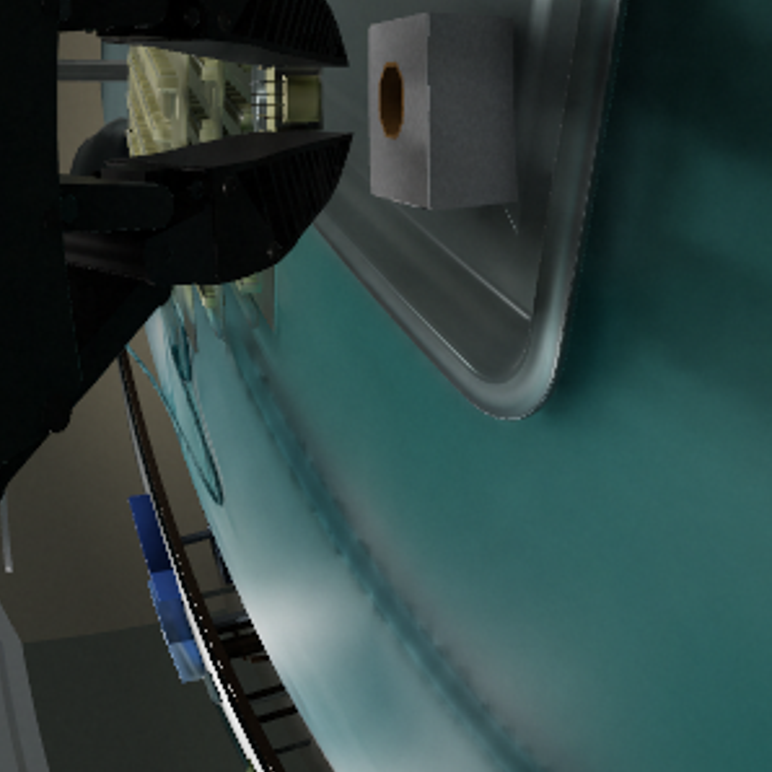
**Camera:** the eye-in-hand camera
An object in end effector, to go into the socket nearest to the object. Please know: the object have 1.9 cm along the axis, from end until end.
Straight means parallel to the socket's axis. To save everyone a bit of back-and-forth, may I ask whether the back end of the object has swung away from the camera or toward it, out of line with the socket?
Toward
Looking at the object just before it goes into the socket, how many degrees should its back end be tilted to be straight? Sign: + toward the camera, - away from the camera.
-6°
